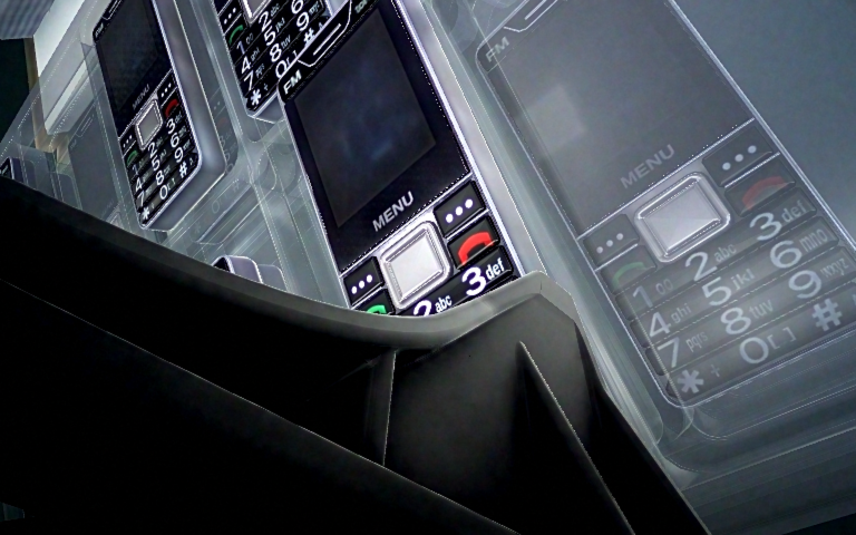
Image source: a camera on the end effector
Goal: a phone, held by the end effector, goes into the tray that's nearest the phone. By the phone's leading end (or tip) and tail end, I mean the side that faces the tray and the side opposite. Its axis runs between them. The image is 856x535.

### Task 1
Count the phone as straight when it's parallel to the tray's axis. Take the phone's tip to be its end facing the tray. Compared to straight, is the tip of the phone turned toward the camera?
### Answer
Yes

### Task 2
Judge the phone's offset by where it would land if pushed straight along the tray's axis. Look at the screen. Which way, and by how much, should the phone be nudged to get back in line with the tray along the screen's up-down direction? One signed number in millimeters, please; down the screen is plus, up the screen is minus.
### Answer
+21.7 mm

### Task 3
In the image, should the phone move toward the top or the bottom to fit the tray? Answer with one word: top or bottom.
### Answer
bottom

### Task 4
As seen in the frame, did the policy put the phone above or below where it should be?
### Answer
Above

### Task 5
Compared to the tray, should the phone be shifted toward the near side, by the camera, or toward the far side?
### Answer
Toward the far side, 6.2 mm.

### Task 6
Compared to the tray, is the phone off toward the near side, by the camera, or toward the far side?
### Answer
Toward the near side, 6.2 mm.
